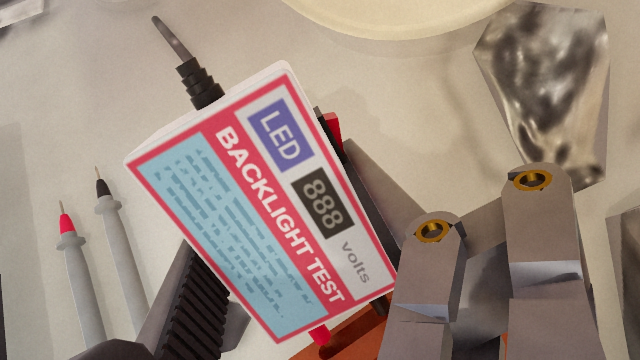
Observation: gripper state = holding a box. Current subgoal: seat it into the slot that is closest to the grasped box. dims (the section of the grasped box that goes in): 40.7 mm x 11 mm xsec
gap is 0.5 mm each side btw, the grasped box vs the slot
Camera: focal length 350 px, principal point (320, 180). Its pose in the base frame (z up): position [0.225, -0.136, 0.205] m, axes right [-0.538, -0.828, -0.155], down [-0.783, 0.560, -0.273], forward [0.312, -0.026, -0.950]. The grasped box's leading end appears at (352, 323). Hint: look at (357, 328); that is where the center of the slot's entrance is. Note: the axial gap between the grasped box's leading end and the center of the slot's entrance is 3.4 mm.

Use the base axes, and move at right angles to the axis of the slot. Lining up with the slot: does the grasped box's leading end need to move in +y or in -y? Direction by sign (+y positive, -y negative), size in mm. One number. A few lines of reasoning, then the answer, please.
Move right ≈ 0.4 mm, along [0.08, -0.99, -0.12]
Move away from the camera ≈ -0.4 mm, along [0.54, 0.14, -0.83]
y: 0.4 × -0.99 + -0.4 × 0.14 = -0.5 mm
Final answer: -0.5

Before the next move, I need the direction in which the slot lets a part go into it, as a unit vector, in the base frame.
[-0.84, 0.00, -0.55]

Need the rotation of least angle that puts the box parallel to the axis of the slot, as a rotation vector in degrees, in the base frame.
[-2, 8, 2]

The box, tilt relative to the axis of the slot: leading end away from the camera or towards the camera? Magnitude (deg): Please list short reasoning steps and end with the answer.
If it were straight, the box would be seen about 54° from end-on
It's seen about 45° from end-on
Its tail end leans 54 - 45 = 9° towards the camera, so its leading end points away from the camera
Final answer: Away, 9°

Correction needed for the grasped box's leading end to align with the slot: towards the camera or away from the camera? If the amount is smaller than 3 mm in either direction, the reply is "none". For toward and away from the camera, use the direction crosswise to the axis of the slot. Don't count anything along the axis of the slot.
none

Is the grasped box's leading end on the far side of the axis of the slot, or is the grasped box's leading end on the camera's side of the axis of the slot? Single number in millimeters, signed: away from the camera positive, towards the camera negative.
0.4

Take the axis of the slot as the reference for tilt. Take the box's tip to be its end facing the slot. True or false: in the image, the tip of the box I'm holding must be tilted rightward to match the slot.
True

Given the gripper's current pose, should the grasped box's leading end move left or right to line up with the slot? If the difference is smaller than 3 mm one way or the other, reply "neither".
neither

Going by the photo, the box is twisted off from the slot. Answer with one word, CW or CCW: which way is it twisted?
CW

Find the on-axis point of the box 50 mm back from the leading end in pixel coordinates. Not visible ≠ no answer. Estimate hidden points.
(297, 241)

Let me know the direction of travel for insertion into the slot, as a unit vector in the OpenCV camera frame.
[0.54, 0.80, 0.26]

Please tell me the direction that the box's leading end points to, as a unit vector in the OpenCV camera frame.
[0.46, 0.79, 0.39]

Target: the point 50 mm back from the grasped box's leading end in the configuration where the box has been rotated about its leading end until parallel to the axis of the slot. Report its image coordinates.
(289, 236)

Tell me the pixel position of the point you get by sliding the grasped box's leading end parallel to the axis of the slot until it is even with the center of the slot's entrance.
(356, 328)

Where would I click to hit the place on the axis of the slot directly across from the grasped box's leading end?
(353, 323)
